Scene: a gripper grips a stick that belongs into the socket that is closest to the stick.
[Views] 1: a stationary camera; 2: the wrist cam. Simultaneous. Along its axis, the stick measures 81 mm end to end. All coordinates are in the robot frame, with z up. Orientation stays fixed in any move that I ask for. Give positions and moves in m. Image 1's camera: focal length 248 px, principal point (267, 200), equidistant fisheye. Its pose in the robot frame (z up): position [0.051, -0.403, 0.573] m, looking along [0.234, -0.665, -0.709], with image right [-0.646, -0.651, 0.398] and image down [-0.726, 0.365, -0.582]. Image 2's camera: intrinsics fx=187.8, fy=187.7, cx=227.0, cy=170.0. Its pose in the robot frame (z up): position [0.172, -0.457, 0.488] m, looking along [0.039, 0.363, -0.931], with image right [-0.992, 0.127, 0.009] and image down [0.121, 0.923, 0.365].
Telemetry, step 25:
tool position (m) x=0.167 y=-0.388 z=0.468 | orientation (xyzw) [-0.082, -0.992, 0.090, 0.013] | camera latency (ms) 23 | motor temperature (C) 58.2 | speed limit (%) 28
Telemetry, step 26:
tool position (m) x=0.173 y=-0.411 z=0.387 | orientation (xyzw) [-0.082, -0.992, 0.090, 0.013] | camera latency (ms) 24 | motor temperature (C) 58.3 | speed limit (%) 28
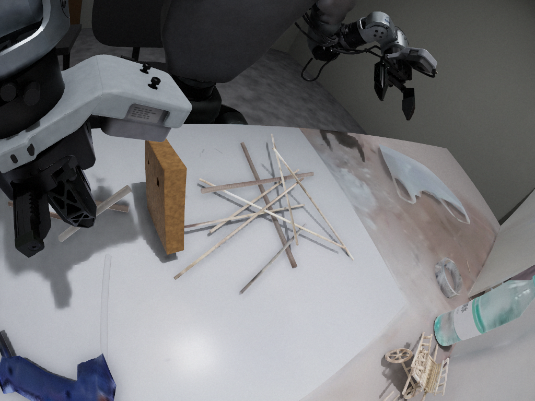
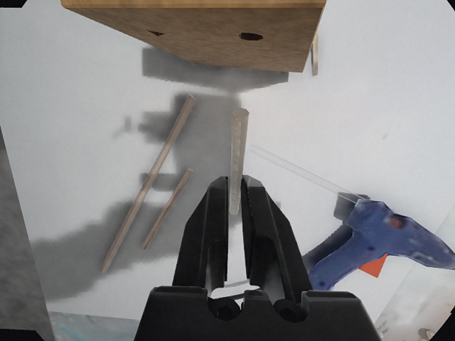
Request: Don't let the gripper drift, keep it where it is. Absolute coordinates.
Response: x=0.173 y=-0.411 z=0.387
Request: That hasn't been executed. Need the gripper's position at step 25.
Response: x=0.167 y=-0.388 z=0.468
